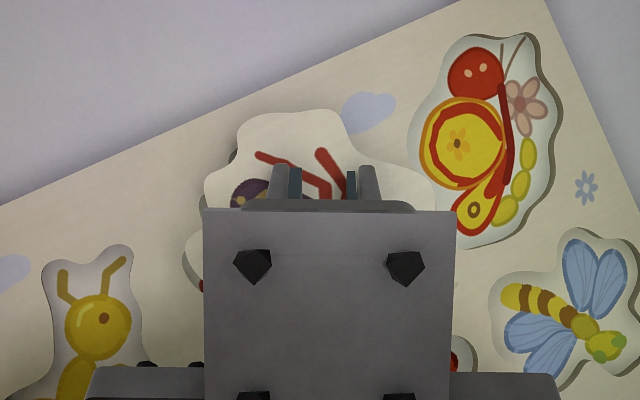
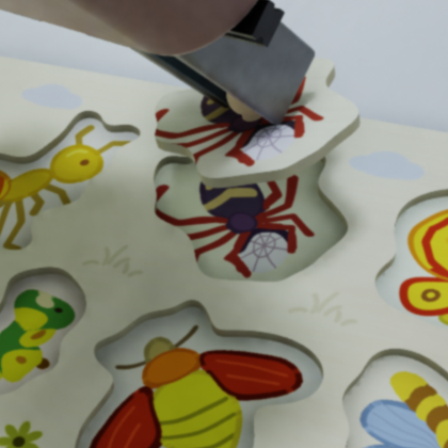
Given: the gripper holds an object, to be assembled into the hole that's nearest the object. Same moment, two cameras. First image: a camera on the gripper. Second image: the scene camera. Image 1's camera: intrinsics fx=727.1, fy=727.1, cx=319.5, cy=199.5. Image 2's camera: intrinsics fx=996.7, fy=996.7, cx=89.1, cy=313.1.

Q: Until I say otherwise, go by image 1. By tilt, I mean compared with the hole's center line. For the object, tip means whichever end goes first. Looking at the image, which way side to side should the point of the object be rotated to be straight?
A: Left
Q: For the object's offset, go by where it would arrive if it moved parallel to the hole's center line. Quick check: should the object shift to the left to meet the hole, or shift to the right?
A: It should shift to the right.
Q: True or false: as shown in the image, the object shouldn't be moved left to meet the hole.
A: True
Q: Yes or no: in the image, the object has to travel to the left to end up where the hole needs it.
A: No
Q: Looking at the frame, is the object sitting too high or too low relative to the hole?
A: Too high
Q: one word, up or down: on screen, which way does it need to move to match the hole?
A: down
